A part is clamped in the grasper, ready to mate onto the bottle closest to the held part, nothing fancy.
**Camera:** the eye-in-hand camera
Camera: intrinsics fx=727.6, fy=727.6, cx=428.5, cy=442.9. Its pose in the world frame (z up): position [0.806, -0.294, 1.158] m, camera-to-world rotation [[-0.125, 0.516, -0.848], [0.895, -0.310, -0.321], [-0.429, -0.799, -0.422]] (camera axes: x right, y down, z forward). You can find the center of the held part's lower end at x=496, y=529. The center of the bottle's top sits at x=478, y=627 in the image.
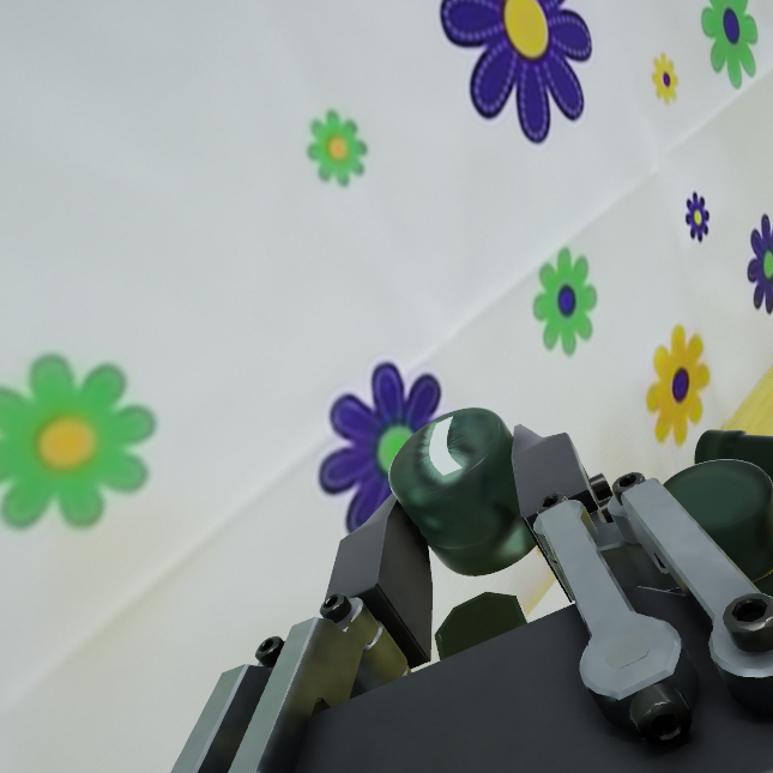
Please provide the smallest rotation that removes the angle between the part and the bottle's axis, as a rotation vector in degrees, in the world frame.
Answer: [-3, -6, 0]
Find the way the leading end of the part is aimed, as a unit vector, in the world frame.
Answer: [-0.11, 0.05, -0.99]
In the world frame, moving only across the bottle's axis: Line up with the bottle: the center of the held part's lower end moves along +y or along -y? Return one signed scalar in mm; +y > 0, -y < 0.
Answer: -14.6
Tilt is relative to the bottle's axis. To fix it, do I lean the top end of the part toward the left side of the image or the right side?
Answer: Right side
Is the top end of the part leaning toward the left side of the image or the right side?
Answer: Left side
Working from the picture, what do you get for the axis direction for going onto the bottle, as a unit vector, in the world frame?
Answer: [0.00, 0.00, -1.00]
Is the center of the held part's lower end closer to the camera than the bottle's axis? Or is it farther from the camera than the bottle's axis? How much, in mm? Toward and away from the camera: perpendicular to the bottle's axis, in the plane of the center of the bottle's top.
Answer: farther, 0.7 mm
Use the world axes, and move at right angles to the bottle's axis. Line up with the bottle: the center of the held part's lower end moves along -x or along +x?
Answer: +x
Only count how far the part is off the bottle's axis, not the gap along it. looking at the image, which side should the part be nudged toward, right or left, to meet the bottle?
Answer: left
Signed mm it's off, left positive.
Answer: -16.0 mm
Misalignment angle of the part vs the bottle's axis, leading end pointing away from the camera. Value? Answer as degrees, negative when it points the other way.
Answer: 4.9
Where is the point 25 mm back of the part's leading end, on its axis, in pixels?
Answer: x=449, y=459
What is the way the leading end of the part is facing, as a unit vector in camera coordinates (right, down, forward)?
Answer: [0.48, 0.72, 0.50]
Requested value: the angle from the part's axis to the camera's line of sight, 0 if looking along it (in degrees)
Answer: 51.6°
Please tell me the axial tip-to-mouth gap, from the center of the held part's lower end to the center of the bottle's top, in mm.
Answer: 23.4 mm
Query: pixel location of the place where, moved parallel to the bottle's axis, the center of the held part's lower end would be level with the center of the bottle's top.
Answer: x=530, y=596
